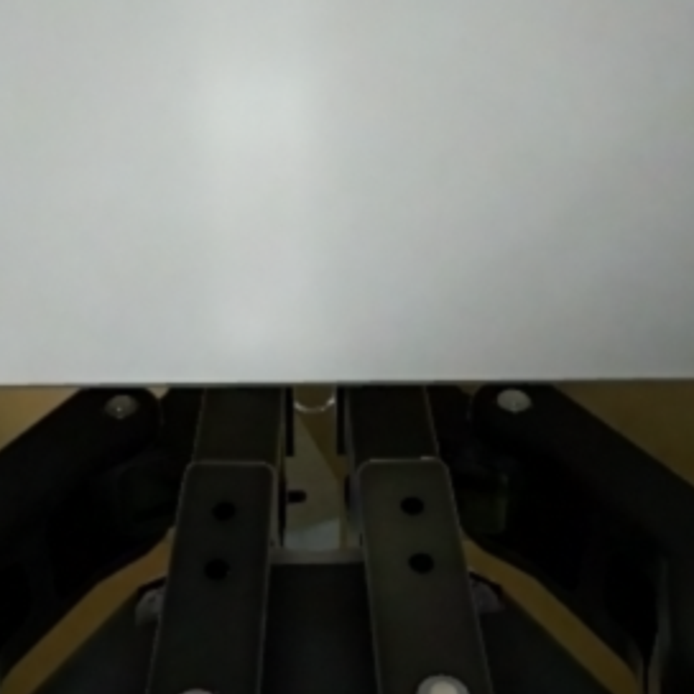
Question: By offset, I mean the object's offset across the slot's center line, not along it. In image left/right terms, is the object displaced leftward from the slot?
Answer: No
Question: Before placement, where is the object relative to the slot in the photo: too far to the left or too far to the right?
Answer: It's too far to the right.
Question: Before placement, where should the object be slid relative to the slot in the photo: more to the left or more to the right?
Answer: It should be slid more to the left.
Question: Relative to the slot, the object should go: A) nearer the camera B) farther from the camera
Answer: B
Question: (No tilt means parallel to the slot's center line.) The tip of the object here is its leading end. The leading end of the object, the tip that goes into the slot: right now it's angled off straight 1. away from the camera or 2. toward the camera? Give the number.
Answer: 1
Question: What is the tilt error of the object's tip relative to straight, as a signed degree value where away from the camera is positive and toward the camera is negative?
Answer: +8.6°
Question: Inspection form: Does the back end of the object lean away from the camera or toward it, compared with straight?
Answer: The back end leans 8.6° toward the camera.
